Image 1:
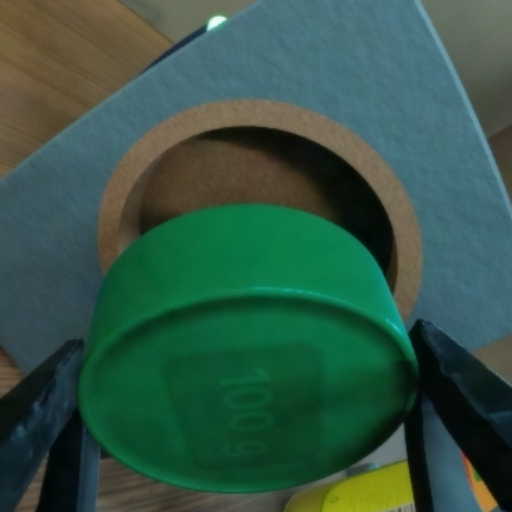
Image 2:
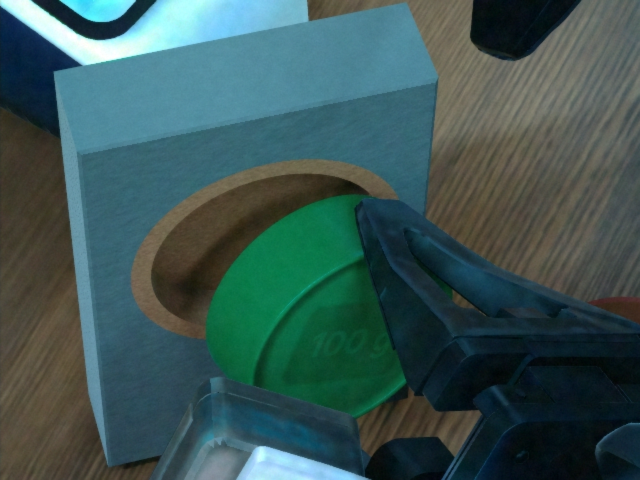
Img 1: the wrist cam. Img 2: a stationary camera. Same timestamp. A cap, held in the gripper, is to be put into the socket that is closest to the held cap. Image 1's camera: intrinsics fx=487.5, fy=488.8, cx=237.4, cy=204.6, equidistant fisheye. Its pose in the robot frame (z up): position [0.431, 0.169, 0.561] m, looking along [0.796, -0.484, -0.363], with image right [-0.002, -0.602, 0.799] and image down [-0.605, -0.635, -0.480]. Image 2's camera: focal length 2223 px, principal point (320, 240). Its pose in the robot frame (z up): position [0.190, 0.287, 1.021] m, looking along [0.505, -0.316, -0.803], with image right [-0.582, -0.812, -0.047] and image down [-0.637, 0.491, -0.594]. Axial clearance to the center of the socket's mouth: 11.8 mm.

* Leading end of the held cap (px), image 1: (243, 332)
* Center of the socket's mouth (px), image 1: (251, 269)
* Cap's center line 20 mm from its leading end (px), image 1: (249, 403)
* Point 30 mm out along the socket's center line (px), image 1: (222, 346)
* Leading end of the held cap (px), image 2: (309, 289)
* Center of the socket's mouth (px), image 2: (268, 253)
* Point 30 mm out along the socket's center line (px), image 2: (297, 337)
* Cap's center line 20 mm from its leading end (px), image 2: (346, 334)
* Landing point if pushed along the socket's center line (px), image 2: (297, 257)
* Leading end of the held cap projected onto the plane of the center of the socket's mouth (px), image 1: (252, 304)

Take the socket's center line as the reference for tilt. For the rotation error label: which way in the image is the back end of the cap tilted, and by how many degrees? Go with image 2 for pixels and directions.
Right, 16°

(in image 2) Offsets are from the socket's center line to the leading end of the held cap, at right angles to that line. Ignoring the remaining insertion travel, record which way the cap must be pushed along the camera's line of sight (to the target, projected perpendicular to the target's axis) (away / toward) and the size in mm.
Toward, 6.5 mm

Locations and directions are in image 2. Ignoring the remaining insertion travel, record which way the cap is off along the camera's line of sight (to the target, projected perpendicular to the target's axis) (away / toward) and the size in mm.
Away, 6.5 mm

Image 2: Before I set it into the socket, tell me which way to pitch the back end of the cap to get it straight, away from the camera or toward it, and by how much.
Away from the camera by 4°

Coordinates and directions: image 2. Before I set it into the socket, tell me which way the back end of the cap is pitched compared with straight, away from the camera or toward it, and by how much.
Toward the camera by 4°

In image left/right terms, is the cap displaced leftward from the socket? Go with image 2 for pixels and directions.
No
